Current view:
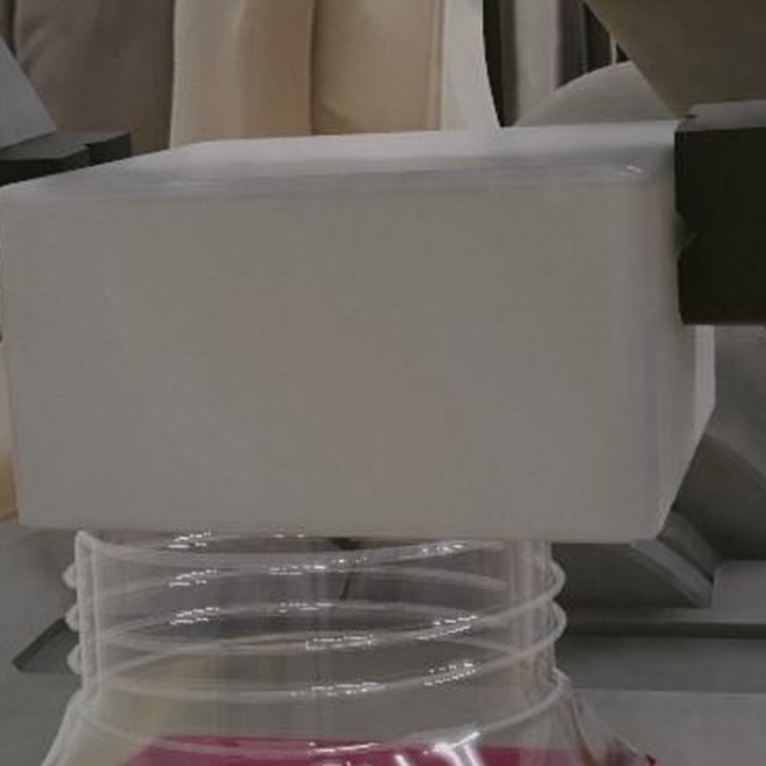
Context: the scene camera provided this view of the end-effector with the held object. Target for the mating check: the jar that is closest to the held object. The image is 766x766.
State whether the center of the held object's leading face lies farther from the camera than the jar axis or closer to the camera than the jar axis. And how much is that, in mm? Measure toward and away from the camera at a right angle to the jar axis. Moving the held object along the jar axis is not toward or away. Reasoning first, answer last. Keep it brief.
Leading end at [396, 460], jar at [310, 514]
Gap along the axis ≈ 3.4 mm
Pushed straight on, it lands at [397, 496]
Its miss has a component of 15.2 px farther from the camera
Scale that way ≈ 1.56 px/mm
Offset = 15.2 / 1.56 = 9.7 mm
Final answer: farther, 9.7 mm

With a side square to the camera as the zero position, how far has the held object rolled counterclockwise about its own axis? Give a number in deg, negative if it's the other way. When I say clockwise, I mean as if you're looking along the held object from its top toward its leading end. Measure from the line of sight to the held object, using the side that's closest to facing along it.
-15

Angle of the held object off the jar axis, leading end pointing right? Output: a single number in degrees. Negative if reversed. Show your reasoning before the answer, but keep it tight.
Leading end at [396, 460]
20 mm back along its center line: [385, 253]
If it were straight, that would be at [387, 251]
The difference has a component of 2.5 px left
At about 10.6 px/mm, that's 2.5 / 10.6 = 0.2 mm
Its top leans asin(0.2 / 20) = 1° that way, so its leading end points right
Final answer: 1

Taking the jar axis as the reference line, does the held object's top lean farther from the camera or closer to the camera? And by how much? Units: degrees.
closer, 6°

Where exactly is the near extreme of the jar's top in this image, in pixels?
[306, 556]

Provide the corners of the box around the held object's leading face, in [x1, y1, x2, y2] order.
[9, 402, 717, 546]

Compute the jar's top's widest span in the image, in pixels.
473 px

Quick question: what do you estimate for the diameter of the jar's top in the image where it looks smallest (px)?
73 px

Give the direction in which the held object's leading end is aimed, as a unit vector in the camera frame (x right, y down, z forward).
[0.06, 0.98, 0.18]
